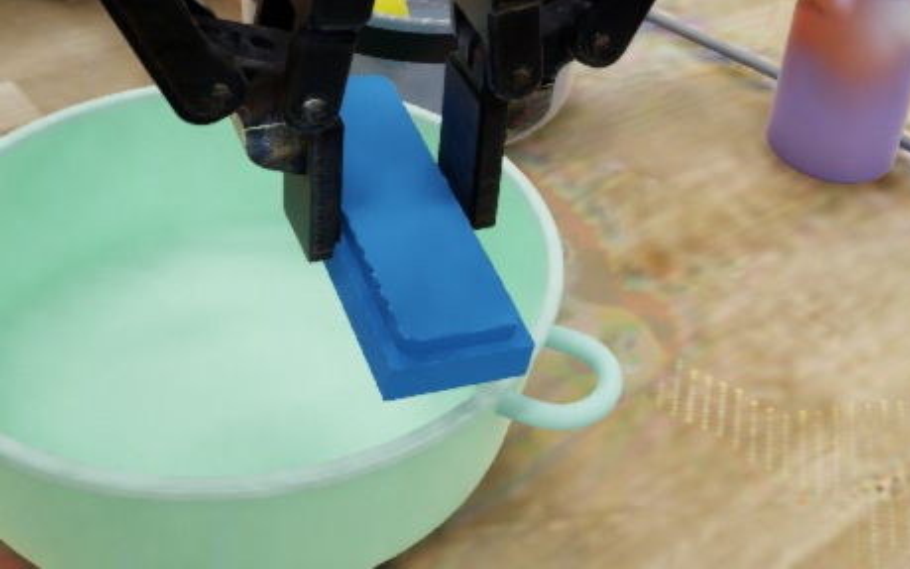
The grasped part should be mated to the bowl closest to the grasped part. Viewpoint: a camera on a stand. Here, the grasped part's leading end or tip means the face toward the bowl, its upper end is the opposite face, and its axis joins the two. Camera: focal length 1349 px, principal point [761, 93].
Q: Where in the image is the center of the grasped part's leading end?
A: [384, 238]
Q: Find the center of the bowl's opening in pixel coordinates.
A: [248, 244]
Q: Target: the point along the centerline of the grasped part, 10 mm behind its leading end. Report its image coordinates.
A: [391, 206]
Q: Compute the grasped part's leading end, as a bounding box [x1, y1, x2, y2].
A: [260, 111, 526, 403]
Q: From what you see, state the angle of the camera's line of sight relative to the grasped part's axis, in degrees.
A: 50°
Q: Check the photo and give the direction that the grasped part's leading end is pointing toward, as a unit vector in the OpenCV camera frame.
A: [-0.31, 0.81, 0.50]
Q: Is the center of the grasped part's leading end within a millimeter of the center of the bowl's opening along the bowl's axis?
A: no
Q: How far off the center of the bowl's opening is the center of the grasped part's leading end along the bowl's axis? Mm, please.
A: 20.2 mm
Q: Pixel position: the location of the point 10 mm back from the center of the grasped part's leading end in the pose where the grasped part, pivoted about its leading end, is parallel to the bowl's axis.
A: [386, 204]
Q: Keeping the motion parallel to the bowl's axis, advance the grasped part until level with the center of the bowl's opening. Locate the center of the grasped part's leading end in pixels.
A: [380, 304]
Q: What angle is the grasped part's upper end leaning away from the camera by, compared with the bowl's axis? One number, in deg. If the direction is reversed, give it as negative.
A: -2
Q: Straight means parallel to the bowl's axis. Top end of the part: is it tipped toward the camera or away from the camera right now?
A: toward
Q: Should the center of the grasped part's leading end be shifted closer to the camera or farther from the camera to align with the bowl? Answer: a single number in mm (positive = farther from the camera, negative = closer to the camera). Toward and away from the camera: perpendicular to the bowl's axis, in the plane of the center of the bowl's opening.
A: 22.9
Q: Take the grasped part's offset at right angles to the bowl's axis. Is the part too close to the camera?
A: Yes.
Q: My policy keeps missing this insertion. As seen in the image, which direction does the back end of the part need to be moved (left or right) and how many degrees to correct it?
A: Left, 7 degrees
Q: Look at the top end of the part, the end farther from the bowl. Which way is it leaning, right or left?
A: Right
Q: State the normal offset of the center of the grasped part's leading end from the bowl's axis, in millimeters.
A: 38.4 mm
